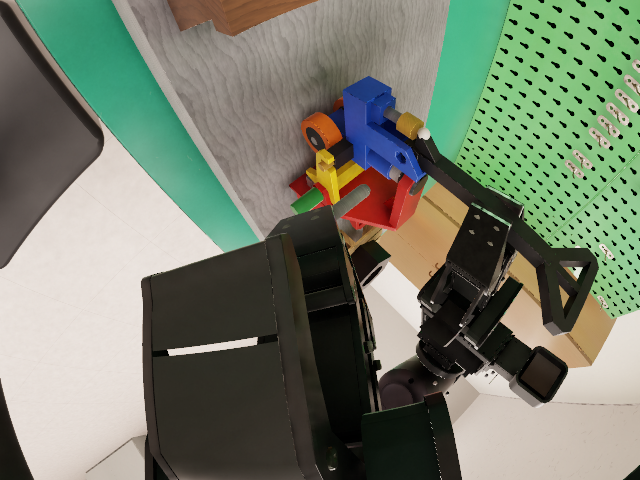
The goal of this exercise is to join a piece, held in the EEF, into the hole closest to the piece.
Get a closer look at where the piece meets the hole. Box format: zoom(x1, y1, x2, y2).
zoom(310, 120, 440, 250)
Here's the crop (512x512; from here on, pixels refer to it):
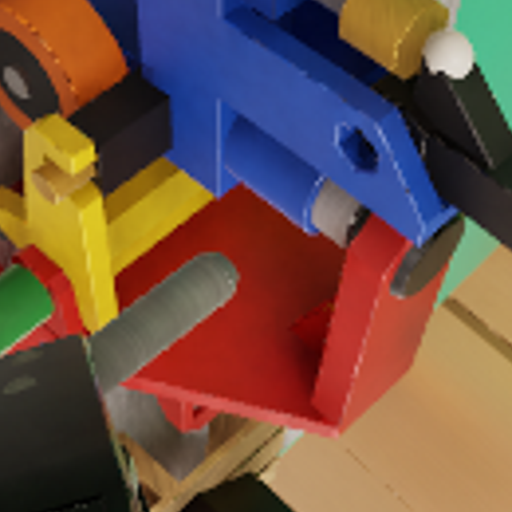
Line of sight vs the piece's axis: 60°
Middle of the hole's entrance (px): [356, 149]
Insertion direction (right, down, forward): [0.76, -0.62, 0.20]
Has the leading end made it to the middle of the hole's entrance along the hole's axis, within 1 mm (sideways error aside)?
No
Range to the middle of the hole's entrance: 19.6 cm
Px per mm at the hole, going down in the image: 6.0
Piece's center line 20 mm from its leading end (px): [126, 343]
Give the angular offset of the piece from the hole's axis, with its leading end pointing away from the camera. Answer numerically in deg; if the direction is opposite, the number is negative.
5
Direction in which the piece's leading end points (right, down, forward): [0.75, -0.60, 0.28]
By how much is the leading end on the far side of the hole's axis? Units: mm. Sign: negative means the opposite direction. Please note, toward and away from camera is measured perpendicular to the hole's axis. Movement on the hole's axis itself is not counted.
-7.6
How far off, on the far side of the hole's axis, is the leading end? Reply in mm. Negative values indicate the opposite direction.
-7.6
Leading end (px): [223, 268]
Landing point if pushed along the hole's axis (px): [384, 143]
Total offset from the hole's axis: 7.9 mm
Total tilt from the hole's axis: 5°
